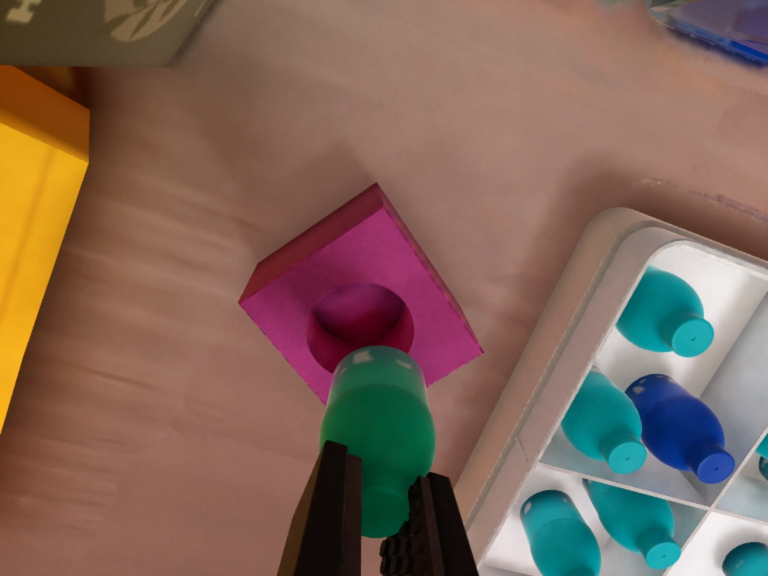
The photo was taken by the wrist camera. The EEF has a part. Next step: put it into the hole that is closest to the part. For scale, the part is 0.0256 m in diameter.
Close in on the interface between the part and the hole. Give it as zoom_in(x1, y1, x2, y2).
zoom_in(160, 196, 540, 576)
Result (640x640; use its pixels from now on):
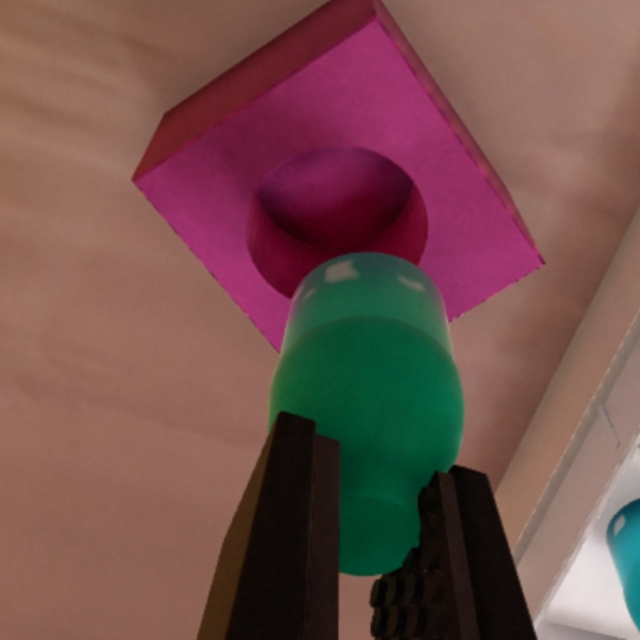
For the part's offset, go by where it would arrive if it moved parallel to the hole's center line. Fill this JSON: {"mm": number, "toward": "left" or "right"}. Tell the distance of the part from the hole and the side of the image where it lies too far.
{"mm": 3.8, "toward": "right"}
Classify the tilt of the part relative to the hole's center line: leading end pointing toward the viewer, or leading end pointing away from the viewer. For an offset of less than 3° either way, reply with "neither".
Toward
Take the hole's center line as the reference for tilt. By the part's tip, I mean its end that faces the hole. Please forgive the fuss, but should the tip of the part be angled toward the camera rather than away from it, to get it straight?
No
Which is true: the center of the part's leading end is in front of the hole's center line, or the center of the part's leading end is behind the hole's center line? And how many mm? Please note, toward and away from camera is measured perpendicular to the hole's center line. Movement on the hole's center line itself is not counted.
4.1 mm behind
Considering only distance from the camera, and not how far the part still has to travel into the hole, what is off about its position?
It is too far from the camera
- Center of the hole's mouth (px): (337, 230)
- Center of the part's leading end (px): (367, 315)
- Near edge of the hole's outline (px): (330, 144)
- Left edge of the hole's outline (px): (245, 238)
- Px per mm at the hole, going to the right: 5.8
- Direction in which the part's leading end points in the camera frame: [0.00, -0.44, 0.90]
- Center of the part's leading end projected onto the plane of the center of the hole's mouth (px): (360, 249)
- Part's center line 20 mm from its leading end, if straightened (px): (376, 395)
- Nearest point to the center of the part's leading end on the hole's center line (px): (340, 293)
